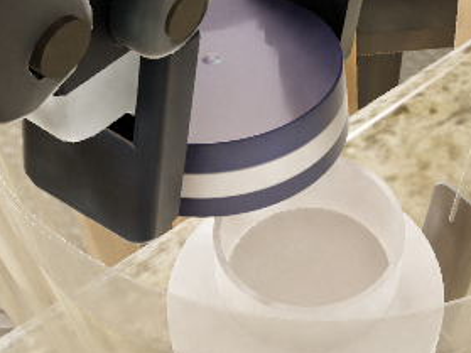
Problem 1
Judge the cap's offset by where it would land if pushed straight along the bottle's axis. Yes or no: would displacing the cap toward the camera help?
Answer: Yes
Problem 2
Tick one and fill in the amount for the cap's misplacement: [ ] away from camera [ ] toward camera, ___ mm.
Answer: Away from camera, 9.9 mm
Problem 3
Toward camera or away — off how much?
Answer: 9.9 mm away from the camera.
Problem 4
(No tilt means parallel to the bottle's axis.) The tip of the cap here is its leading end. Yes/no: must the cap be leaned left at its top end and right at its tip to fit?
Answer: no
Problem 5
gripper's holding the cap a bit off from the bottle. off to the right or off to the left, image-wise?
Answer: to the left
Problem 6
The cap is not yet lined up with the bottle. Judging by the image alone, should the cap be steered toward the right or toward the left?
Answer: Toward the right
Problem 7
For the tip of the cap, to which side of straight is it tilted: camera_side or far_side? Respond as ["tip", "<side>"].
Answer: ["tip", "camera_side"]
